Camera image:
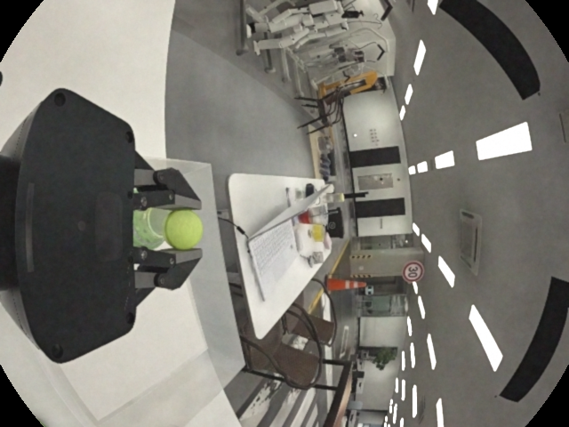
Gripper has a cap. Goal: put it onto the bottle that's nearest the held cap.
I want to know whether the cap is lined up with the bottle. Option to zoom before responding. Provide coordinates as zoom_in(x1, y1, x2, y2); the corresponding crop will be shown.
zoom_in(130, 160, 240, 270)
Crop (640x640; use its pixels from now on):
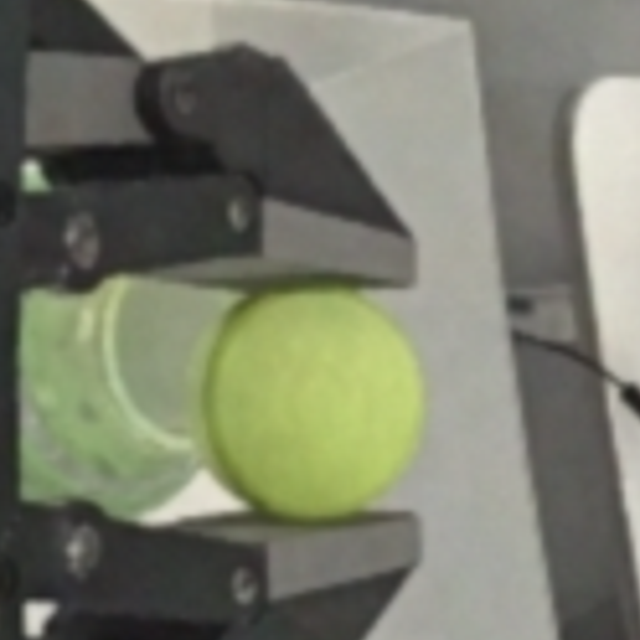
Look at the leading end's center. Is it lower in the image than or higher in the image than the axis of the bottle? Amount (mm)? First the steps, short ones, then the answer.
Leading end at [292, 401], bottle at [233, 339]
Gap along the axis ≈ 8.6 mm
Pushed straight on, it lands at [254, 403]
Its miss has a component of 64.9 px toward the bottom of the picture
Scale that way ≈ 7.49 px/mm
Offset = 64.9 / 7.49 = 8.7 mm
Answer: 8.7 mm lower
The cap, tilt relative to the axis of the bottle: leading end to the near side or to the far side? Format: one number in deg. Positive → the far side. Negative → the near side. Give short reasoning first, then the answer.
If it were straight, the cap would be seen about 39° from end-on
It's seen about 16° from end-on
Its tail end leans 39 - 16 = 23° to the near side, so its leading end points to the far side
Answer: 23
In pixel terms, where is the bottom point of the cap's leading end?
[304, 516]
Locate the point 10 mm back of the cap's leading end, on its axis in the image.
[314, 401]
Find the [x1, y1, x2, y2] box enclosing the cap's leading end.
[183, 286, 397, 516]
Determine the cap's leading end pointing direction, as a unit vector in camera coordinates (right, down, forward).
[-0.68, 0.07, 0.73]
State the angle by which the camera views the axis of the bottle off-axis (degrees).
37
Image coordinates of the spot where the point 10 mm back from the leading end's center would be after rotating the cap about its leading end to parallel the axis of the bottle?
[341, 399]
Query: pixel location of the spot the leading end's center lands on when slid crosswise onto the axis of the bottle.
[271, 335]
